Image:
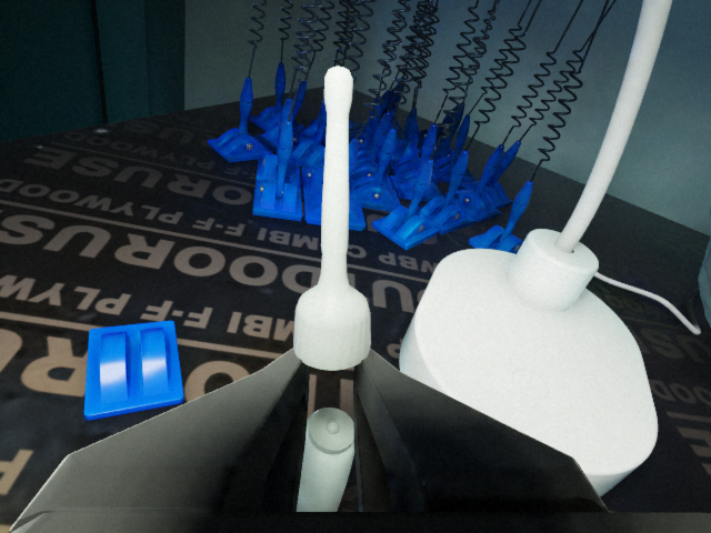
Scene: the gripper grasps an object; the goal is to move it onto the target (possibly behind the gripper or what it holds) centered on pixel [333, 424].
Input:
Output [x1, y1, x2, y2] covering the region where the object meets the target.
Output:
[180, 270, 410, 500]
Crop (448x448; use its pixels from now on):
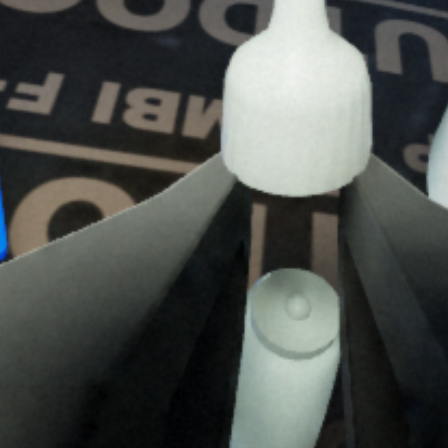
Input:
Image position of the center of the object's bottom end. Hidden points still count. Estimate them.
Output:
(296, 150)
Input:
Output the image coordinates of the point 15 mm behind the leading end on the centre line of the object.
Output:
(298, 41)
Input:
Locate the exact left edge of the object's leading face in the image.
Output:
(224, 140)
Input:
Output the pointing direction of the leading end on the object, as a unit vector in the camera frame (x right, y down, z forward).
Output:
[-0.04, 0.91, 0.41]
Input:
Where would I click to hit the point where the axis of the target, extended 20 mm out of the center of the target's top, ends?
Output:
(331, 216)
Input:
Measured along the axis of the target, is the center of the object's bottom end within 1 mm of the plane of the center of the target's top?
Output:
no
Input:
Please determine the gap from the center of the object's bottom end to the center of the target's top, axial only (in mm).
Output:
32.1 mm
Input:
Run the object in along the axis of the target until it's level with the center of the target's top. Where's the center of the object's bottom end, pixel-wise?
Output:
(250, 300)
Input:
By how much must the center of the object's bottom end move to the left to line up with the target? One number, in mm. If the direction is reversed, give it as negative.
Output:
-6.9
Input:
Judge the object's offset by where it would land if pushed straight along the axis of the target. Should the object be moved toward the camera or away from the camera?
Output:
away from the camera
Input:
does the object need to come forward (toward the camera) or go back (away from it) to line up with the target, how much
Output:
back, 2.4 mm
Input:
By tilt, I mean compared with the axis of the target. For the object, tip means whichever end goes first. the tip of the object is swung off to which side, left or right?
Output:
right
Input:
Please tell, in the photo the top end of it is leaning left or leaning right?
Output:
left
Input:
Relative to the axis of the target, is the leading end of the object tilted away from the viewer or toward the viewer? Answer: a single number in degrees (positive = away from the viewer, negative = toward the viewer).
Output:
-10
